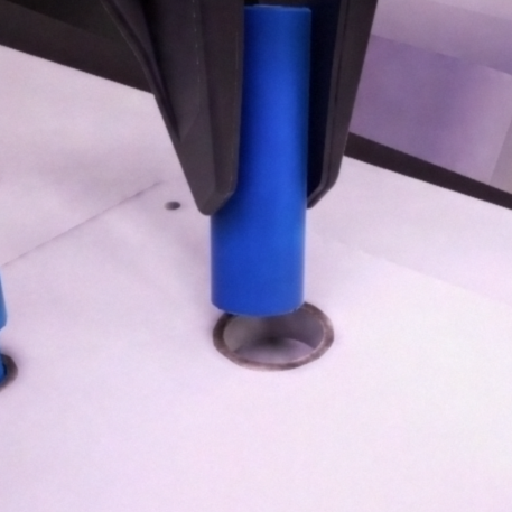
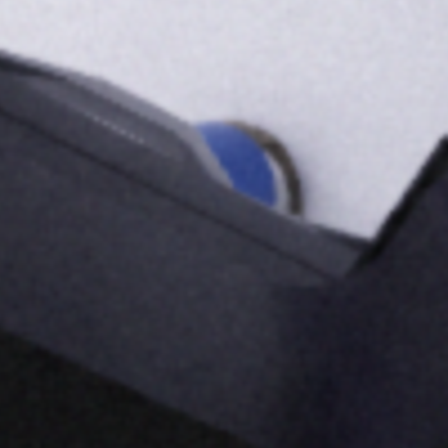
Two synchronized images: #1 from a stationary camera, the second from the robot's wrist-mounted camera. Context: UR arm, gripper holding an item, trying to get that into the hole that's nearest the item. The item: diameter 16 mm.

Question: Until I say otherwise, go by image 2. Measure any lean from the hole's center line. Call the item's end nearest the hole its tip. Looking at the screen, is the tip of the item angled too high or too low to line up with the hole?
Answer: Too high
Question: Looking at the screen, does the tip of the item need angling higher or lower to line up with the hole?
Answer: Lower
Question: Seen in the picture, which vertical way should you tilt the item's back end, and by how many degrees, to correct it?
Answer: Up, 12.9°
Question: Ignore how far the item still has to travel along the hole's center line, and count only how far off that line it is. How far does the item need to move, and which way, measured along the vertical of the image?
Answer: 1.9 mm toward the bottom
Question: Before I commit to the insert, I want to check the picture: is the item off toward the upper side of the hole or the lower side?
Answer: It's off toward the upper side in the picture.
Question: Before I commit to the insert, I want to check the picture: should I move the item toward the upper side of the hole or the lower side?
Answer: Move it toward the lower side in the picture.
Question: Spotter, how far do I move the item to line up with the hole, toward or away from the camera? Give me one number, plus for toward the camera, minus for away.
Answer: -1.9 mm
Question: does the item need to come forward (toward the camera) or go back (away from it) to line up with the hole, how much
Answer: back, 1.9 mm
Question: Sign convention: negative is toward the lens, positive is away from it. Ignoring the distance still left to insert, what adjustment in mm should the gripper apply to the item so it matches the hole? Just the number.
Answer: 1.9
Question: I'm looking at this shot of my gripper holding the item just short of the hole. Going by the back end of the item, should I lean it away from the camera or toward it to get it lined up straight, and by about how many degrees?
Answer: Away from the camera, 10.5°
